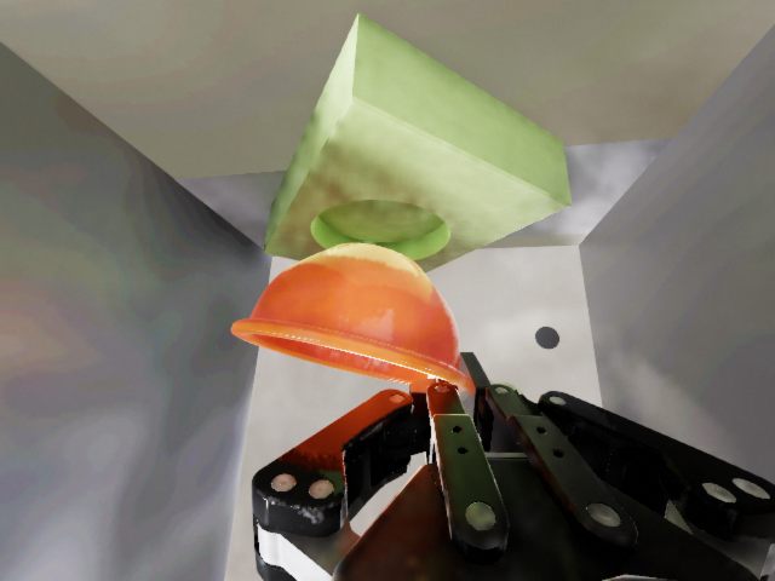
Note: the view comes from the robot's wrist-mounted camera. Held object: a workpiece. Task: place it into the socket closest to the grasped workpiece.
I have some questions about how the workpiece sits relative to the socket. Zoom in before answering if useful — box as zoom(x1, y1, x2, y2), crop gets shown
zoom(130, 120, 500, 490)
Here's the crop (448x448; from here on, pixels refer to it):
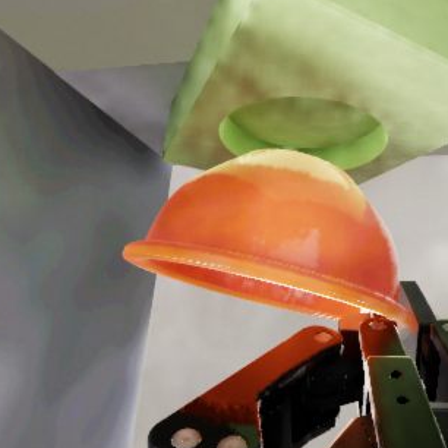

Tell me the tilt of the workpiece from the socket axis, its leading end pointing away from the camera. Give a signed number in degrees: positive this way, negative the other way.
1

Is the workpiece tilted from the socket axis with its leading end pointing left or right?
right

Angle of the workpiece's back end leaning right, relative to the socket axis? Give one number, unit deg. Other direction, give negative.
-11

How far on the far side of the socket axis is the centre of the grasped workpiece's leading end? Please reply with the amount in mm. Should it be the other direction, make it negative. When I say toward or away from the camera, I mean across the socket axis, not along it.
-15

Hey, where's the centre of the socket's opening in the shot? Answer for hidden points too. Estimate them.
(303, 142)

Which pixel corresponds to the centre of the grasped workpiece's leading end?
(298, 176)

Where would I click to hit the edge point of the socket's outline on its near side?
(306, 96)

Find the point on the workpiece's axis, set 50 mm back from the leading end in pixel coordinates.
(268, 291)

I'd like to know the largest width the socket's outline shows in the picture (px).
168 px

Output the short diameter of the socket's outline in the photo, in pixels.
76 px

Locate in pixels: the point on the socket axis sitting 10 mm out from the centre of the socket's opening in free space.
(302, 161)

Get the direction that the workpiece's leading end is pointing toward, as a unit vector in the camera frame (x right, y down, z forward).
[0.22, -0.92, 0.32]

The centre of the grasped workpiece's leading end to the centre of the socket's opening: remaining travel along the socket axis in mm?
24 mm

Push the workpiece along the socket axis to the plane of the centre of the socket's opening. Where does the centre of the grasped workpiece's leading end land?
(300, 127)
